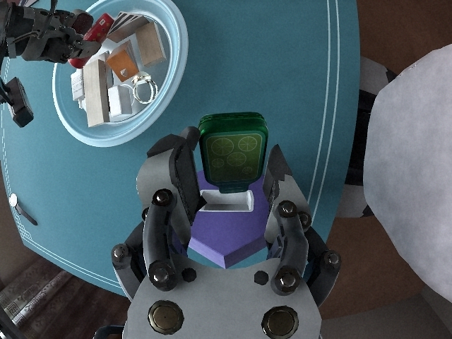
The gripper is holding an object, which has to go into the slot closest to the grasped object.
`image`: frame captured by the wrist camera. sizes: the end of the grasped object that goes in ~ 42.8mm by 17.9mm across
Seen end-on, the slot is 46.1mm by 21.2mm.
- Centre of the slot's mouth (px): (225, 200)
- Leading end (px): (232, 185)
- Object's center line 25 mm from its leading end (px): (232, 164)
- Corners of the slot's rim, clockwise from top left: (201, 190), (250, 190), (251, 210), (199, 210)
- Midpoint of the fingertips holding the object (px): (234, 152)
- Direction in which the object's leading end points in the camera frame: [0.03, 0.66, 0.75]
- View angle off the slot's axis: 33°
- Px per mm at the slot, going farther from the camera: 0.9
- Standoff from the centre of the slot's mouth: 22.0 mm
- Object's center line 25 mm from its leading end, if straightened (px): (232, 164)
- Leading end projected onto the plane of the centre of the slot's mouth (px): (233, 200)
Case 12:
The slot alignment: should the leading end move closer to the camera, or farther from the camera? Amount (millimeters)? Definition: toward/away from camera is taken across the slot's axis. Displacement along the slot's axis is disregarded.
0.4 mm farther
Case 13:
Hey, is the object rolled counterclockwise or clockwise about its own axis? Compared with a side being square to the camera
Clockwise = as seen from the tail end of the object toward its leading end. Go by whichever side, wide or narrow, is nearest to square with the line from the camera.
Counterclockwise
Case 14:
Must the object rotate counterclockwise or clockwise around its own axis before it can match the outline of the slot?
Clockwise
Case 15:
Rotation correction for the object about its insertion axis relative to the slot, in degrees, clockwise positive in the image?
+6
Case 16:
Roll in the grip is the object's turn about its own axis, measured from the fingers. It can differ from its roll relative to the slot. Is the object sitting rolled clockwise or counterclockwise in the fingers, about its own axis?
Counterclockwise
